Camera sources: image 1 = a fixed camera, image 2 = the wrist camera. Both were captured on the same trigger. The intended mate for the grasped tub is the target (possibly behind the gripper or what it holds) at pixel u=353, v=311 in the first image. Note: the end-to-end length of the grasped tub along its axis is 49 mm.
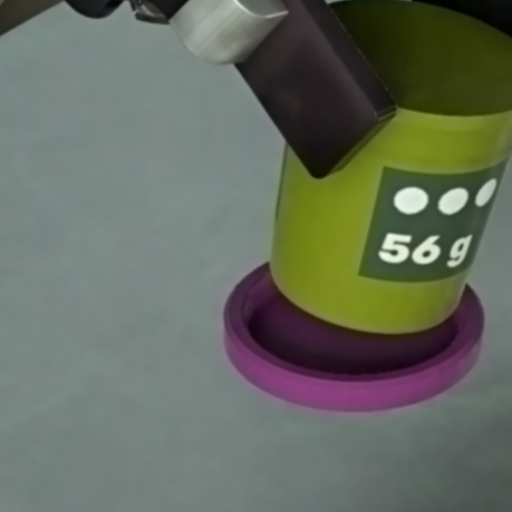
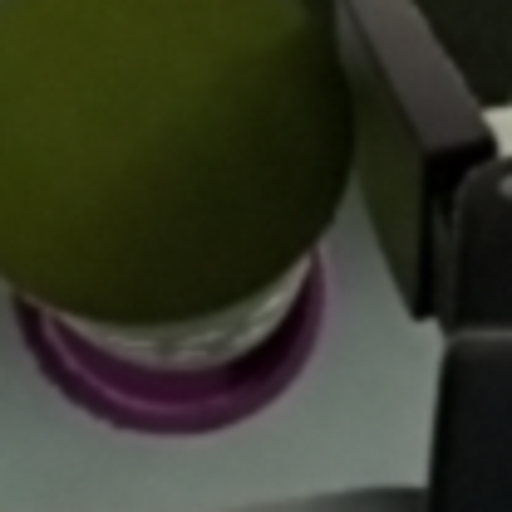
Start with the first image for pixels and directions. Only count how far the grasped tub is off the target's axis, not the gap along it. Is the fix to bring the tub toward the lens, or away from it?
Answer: Away from the lens, 1.3 mm.
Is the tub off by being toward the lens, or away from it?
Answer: Toward the lens, 1.3 mm.
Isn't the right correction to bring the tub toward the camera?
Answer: No
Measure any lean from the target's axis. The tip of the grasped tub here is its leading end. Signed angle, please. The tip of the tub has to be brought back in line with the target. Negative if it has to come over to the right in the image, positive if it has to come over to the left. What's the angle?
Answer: -10°
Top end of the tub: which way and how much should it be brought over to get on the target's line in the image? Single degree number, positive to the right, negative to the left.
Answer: -10°
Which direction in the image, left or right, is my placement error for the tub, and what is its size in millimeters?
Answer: Right, 1.8 mm
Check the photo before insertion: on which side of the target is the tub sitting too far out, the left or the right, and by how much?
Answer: The right, 1.8 mm
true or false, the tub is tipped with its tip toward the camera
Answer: true
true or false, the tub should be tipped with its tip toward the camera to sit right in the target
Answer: false
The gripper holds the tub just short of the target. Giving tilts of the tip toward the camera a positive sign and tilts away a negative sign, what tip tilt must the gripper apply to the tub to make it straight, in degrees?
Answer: -4°
